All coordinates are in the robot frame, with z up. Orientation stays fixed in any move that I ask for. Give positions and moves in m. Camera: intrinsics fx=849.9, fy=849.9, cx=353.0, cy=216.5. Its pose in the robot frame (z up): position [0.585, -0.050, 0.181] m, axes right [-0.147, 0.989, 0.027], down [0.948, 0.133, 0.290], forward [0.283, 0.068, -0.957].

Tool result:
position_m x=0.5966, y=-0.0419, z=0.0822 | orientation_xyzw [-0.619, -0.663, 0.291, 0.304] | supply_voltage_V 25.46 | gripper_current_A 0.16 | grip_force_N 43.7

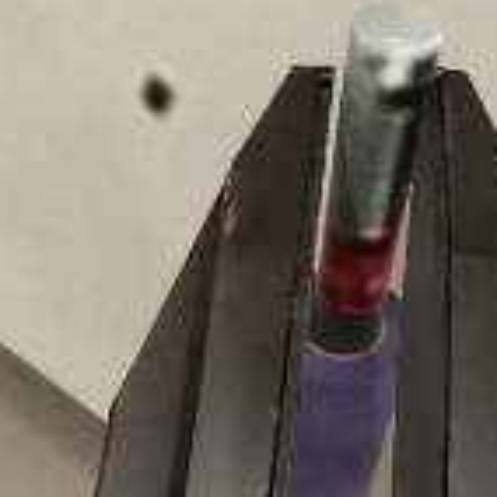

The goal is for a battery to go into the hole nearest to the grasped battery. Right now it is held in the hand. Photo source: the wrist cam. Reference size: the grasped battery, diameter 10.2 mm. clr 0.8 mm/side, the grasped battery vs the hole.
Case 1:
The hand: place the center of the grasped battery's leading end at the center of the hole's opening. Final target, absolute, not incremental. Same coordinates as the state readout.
x=0.6016, y=-0.0425, z=0.0817
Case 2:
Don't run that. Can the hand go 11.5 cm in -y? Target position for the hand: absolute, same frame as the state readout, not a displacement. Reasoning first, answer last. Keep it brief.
Now at x=0.5966, y=-0.0419, z=0.0822
Move by x=0.0000, y=-0.1150, z=0.0000
x: 0.5966 + 0.0000 = 0.5966
y: -0.0419 - 0.1150 = -0.1569
z: 0.0822 + 0.0000 = 0.0822
Final answer: x=0.5966, y=-0.1569, z=0.0822
